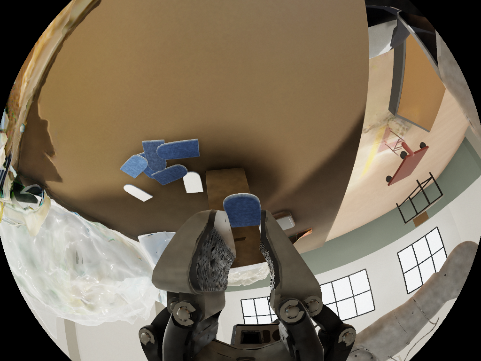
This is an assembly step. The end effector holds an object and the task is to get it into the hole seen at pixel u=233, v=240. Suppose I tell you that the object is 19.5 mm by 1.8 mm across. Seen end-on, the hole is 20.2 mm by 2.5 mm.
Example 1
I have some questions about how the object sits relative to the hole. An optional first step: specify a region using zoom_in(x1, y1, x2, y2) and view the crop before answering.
zoom_in(200, 160, 300, 260)
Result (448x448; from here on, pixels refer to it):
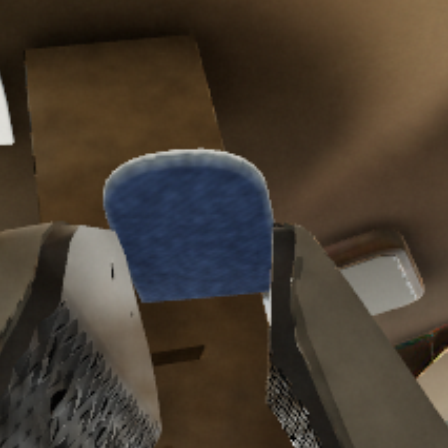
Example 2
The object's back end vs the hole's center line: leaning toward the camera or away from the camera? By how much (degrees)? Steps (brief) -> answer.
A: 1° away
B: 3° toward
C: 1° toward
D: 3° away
Leading end at (210, 292)
30 mm back along its center line: (182, 190)
If it were straight, that would be at (245, 189)
The difference has a component of 14.0 px toward the camera
At about 8.15 px/mm, that's 14.0 / 8.15 = 1.7 mm
Its back end leans asin(1.7 / 30) = 3° that way, so its leading end points away from the camera
=> B
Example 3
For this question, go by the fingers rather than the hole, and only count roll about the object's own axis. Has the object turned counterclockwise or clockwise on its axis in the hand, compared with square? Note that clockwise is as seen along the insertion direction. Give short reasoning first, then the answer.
Across its leading end, its midline runs from (141, 297) to (279, 285)
Square in the fingers, that would run from (141, 295) to (279, 288)
So it's rolled about 2° counterclockwise
=> Counterclockwise
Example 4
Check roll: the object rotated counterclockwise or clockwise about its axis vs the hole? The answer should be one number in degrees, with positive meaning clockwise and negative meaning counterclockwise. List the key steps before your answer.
Across its leading end, its midline runs from (141, 297) to (279, 285)
Matched to the hole, that would run from (142, 307) to (277, 276)
So it's rolled about 9° clockwise
=> +9
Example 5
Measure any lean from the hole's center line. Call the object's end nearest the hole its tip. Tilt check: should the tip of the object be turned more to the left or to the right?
left
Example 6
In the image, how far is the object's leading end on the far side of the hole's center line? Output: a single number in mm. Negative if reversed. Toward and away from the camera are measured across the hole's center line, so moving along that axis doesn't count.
+3.2
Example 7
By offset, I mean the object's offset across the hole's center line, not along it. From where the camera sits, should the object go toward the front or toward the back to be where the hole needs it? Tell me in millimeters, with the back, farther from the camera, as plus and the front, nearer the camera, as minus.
-3.2 mm
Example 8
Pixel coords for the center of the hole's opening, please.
(150, 360)
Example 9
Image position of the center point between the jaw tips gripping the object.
(196, 218)
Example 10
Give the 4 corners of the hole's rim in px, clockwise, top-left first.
(91, 361), (205, 344), (208, 357), (94, 374)
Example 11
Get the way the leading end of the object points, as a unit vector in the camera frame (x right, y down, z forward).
[0.13, 0.59, 0.80]
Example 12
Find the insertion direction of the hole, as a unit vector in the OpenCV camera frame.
[-0.09, 0.59, 0.80]
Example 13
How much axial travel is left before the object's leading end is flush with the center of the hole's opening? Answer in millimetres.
29.7 mm
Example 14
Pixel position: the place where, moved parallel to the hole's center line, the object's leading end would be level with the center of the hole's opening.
(188, 352)
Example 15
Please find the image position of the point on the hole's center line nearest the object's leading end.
(162, 300)
